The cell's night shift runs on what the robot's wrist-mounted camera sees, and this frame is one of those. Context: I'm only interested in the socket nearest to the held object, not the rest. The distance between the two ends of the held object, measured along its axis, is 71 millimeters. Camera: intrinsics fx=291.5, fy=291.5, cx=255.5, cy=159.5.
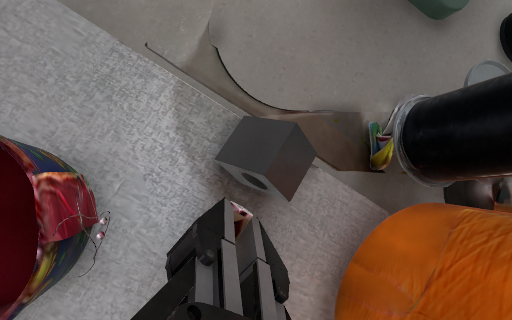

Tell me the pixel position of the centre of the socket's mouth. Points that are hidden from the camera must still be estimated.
(254, 181)
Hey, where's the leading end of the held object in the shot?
(241, 207)
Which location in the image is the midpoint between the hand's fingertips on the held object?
(228, 224)
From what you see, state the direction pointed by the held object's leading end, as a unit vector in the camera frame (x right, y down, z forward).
[0.53, -0.85, 0.08]
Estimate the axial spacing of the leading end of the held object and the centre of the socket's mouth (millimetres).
19.0
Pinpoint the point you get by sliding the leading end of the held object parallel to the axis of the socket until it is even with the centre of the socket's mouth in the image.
(257, 181)
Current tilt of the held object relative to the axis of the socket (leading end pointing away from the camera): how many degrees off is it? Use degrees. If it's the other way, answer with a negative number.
-11.4
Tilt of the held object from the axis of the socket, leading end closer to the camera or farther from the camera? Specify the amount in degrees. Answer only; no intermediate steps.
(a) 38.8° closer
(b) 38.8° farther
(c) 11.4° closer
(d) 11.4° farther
c
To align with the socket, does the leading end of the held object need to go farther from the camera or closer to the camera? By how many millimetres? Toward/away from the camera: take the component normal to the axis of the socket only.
Unclear from this view: probably between 0.0 mm and 13.0 mm farther. A closer look or another angle would help.
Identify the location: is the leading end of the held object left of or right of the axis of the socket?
Right
